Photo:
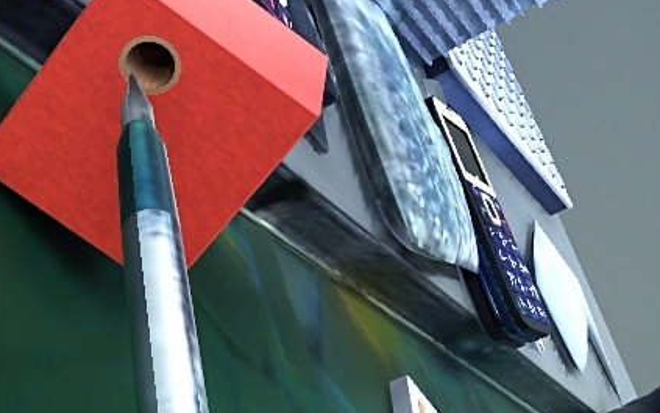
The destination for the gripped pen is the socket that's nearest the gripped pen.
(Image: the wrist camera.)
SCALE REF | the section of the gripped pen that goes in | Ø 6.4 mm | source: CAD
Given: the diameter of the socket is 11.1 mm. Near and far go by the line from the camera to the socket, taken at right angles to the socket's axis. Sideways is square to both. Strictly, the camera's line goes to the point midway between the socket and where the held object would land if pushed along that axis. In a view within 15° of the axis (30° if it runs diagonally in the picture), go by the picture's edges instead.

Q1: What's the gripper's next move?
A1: Swing the gripped pen's back end 17° to the left and 3° nearer to the camera, pivoting on its leading end. Move the gripped pen 2.7 mm to the right. Then guide it straight in.
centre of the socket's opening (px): [150, 65]
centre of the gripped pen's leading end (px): [131, 74]
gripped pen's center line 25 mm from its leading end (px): [139, 140]
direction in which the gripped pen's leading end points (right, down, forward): [-0.14, -0.56, 0.82]

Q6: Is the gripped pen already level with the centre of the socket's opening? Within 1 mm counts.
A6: no
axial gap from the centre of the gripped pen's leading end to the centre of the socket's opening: 10.6 mm
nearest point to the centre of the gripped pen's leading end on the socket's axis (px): [141, 82]
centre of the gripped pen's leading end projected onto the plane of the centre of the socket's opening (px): [140, 57]
